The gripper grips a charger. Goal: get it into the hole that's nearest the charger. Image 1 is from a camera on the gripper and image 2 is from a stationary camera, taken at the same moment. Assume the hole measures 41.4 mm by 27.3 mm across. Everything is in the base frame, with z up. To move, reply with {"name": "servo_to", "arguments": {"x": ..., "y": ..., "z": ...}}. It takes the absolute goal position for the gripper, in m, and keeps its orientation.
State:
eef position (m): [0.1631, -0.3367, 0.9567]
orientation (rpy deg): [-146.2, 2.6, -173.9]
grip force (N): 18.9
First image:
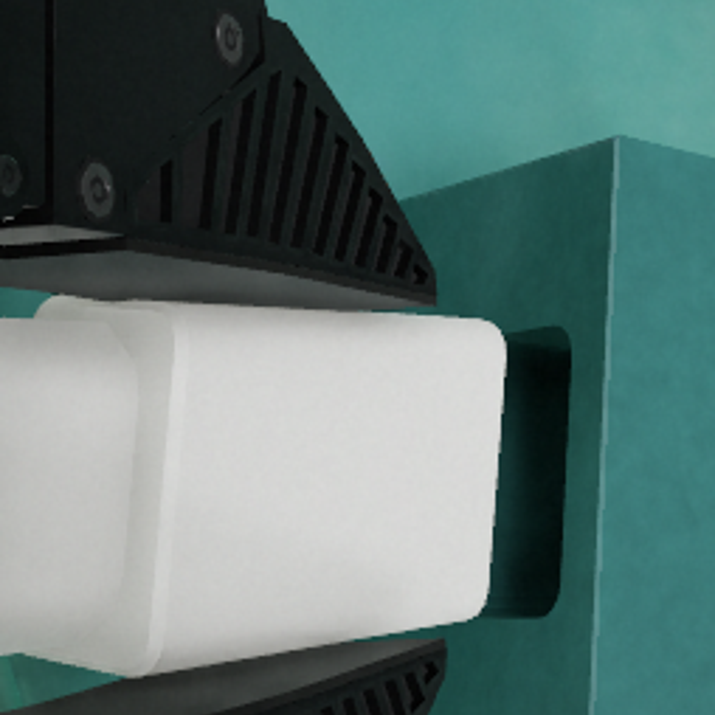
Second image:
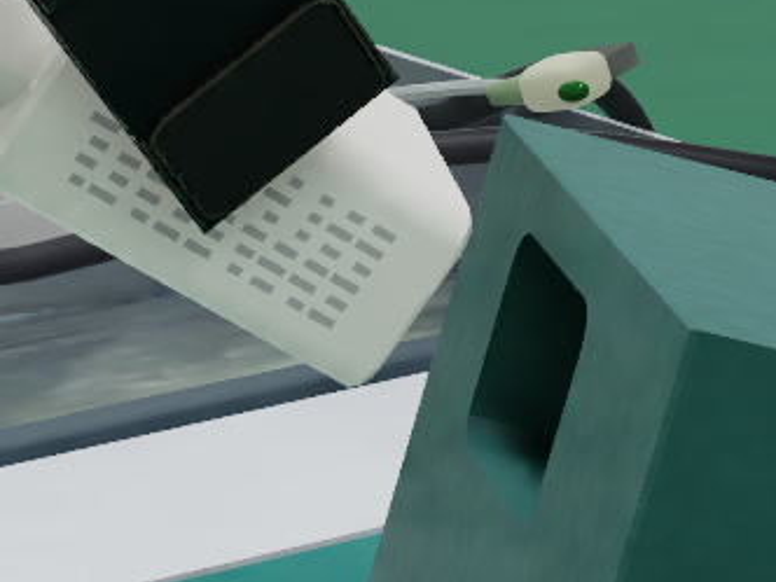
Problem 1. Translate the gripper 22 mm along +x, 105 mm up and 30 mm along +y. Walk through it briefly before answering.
Now at [0.1631, -0.3367, 0.9567]
Move by [0.0220, 0.0300, 0.1050]
x: 0.1631 + 0.0220 = 0.1851
y: -0.3367 + 0.0300 = -0.3067
z: 0.9567 + 0.1050 = 1.0617
So: {"name": "servo_to", "arguments": {"x": 0.1851, "y": -0.3067, "z": 1.0617}}
